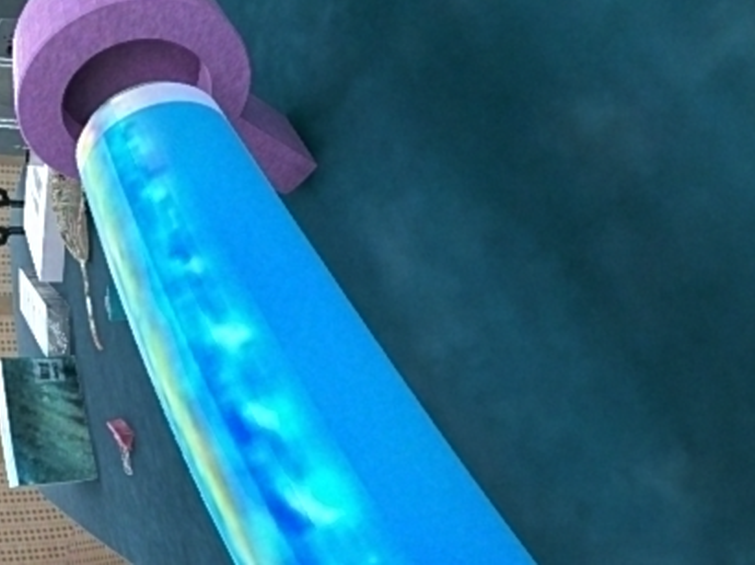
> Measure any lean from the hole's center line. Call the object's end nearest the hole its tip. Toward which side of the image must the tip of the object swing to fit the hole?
Right
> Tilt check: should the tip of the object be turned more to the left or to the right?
right
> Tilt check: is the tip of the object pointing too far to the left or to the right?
left
